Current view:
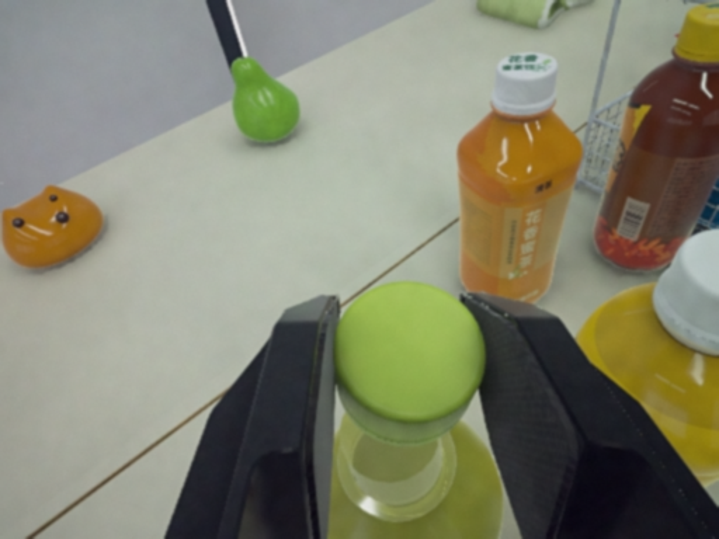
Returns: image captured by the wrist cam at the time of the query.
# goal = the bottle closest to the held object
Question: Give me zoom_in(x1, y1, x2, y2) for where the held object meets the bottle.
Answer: zoom_in(290, 230, 570, 510)
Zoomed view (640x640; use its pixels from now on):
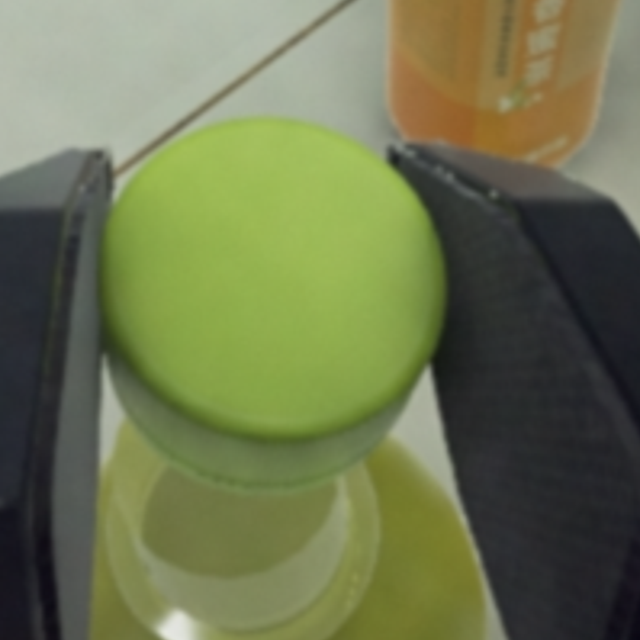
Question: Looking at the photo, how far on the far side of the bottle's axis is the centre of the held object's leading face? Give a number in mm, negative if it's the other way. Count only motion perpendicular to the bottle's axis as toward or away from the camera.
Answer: 3.9
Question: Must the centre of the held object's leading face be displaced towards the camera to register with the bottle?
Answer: Yes
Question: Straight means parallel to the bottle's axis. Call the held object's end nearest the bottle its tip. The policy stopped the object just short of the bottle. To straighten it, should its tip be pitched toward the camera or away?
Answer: Its tip should be pitched toward the camera.
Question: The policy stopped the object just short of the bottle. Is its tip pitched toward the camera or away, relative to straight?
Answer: Its tip is pitched away from the camera.
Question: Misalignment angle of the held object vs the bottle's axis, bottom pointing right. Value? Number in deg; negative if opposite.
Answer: -7
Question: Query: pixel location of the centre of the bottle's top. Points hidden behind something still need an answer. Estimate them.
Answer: [225, 456]
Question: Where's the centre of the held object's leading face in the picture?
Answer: [257, 336]
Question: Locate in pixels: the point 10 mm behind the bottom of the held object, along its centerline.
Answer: [264, 297]
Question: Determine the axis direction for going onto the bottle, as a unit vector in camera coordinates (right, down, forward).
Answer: [0.16, 0.67, 0.72]
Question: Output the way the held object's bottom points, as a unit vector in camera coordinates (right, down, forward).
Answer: [0.02, 0.55, 0.84]
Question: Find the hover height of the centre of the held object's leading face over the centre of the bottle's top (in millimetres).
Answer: 15.7 mm
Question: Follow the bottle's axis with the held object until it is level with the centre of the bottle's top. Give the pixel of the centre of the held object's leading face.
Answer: [270, 410]
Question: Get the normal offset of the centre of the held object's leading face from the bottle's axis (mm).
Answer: 6.9 mm
